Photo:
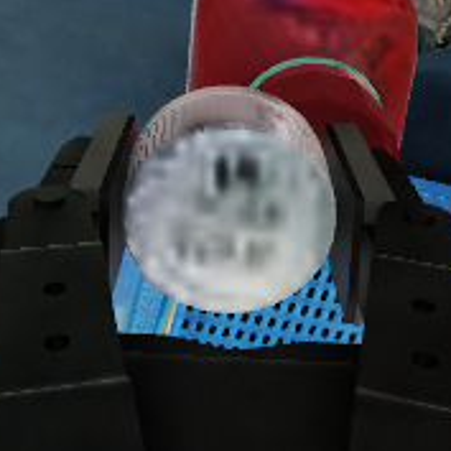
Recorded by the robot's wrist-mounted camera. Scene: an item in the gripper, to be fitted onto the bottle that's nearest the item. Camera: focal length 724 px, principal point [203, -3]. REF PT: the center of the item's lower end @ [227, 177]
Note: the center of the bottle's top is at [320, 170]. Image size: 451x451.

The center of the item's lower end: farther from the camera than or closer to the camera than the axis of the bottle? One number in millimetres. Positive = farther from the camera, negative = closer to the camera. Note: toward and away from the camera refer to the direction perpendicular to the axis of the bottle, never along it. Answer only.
-5.0
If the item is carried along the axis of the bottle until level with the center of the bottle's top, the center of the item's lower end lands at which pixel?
[226, 162]
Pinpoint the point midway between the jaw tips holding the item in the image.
[227, 174]
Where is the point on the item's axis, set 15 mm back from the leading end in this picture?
[228, 219]
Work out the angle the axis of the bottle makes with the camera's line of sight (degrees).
33°
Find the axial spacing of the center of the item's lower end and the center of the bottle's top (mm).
5.8 mm
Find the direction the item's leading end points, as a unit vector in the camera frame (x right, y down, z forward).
[0.02, -0.26, 0.97]
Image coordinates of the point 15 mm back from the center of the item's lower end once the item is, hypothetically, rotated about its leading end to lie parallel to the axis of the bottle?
[228, 223]
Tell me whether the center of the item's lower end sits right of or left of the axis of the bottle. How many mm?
left, 19.3 mm
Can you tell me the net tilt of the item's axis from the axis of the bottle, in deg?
4°
